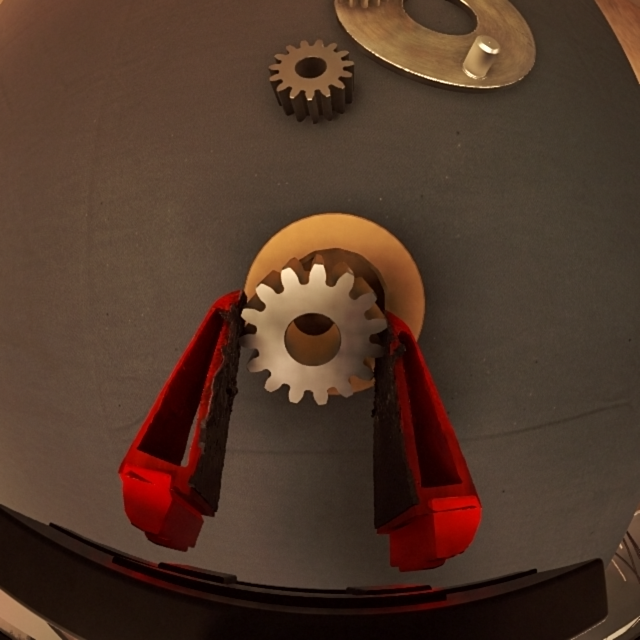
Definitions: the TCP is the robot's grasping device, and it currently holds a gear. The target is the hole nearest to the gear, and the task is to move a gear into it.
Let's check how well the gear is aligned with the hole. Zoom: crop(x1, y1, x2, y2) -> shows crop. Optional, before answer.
crop(190, 220, 430, 460)
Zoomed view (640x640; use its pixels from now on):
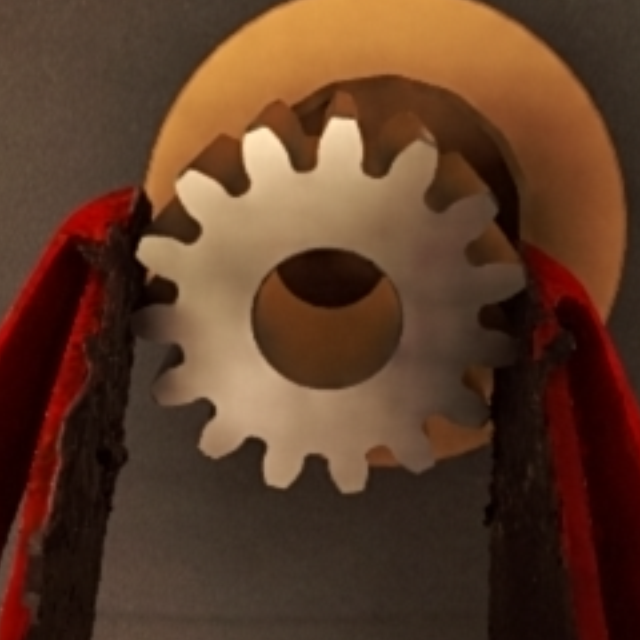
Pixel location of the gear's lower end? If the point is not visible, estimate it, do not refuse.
(330, 253)
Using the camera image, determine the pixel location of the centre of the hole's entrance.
(381, 227)
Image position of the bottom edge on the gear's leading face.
(331, 399)
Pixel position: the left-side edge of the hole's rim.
(230, 227)
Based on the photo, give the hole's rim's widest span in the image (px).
302 px
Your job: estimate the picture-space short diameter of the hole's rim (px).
299 px
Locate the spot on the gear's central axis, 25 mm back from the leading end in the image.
(327, 319)
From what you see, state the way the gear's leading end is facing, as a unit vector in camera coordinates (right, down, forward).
[0.00, -0.29, 0.96]
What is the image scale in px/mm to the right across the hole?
7.1
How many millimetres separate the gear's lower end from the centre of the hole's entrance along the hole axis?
Unclear when looking along the axis: about 2 to 15 mm. A side view would help.
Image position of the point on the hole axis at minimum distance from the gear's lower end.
(378, 231)
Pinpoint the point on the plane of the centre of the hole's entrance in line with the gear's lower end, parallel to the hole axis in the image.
(337, 247)
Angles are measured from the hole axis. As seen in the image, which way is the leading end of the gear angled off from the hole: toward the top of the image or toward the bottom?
top
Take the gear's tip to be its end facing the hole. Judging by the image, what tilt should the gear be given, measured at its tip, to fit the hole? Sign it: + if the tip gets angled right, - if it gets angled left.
4.6°
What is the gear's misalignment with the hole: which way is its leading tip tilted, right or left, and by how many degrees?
Left, 4.6 degrees
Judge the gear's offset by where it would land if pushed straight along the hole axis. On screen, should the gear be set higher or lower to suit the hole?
higher
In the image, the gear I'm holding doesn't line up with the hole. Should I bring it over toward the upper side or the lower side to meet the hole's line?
upper
